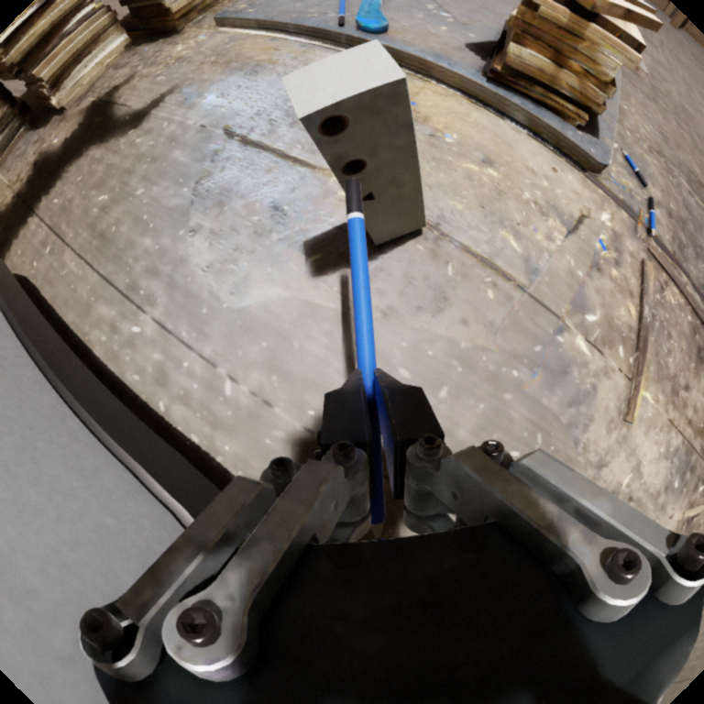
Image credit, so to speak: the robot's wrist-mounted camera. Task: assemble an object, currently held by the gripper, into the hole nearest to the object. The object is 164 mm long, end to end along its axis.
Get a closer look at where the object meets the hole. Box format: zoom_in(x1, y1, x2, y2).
zoom_in(310, 130, 410, 230)
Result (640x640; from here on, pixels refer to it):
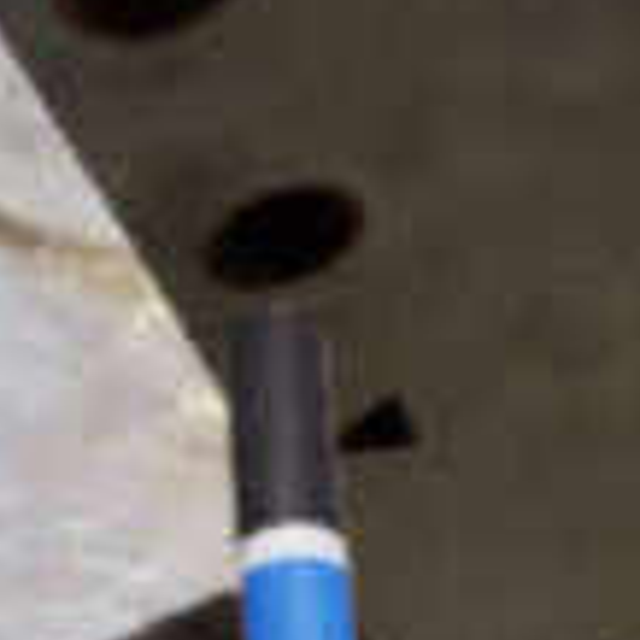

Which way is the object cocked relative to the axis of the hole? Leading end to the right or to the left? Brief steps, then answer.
Leading end at (271, 321)
20 mm back along its center line: (291, 550)
If it were straight, that would be at (363, 538)
The difference has a component of 70.7 px to the left
At about 14.36 px/mm, that's 70.7 / 14.36 = 4.9 mm
Its rear end leans asin(4.9 / 20) = 14° that way, so its leading end points to the right
Answer: right

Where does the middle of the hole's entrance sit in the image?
(284, 238)

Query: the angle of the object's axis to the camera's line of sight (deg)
55°

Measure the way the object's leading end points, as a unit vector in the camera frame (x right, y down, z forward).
[-0.07, -0.99, 0.09]

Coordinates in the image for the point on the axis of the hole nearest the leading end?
(309, 294)
